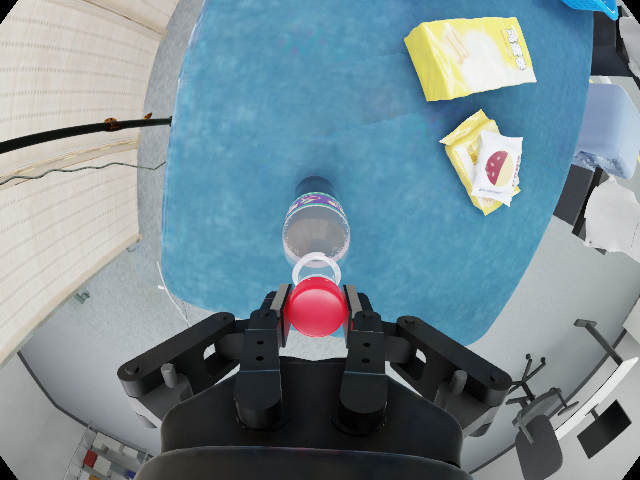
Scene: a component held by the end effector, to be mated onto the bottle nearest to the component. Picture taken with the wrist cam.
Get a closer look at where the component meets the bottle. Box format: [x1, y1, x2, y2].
[250, 230, 360, 340]
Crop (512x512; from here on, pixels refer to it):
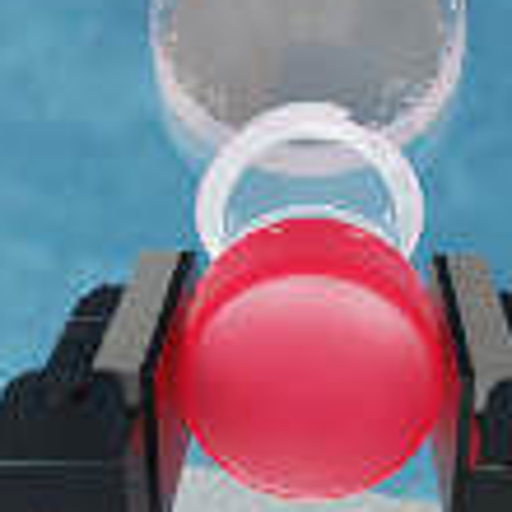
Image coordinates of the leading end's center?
(311, 336)
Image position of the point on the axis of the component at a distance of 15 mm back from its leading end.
(310, 383)
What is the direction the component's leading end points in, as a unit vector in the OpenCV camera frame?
[-0.01, -0.12, 0.99]
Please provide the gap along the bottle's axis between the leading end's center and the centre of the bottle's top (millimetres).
16.1 mm
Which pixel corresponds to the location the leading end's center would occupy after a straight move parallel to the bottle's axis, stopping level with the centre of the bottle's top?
(310, 262)
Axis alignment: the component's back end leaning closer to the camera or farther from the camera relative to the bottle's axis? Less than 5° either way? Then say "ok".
closer
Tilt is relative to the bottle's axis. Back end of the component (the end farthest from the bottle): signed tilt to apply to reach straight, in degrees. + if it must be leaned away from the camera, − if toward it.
18°
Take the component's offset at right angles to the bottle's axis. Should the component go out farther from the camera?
Yes
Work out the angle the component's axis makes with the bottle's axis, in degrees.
18°
